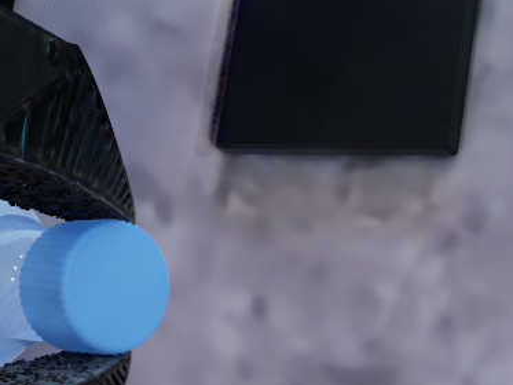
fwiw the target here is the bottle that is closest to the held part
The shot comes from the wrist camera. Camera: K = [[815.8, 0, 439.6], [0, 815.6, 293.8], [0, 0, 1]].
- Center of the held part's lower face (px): [78, 286]
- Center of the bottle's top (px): [44, 286]
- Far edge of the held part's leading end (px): [131, 291]
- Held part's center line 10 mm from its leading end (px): [108, 286]
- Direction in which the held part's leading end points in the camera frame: [-0.88, -0.02, 0.47]
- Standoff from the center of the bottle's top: 5 mm
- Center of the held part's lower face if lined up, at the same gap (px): [60, 287]
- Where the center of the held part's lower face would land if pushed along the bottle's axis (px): [63, 284]

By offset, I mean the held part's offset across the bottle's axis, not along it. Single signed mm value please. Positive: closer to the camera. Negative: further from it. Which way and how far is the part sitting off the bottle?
-5

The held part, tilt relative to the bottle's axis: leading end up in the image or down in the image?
Down

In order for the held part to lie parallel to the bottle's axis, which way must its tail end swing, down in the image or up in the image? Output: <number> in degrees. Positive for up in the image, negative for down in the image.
-3

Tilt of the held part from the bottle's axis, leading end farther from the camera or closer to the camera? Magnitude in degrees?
3 degrees farther

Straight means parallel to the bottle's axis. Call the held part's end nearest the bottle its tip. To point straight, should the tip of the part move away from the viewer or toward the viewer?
toward
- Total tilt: 5 degrees
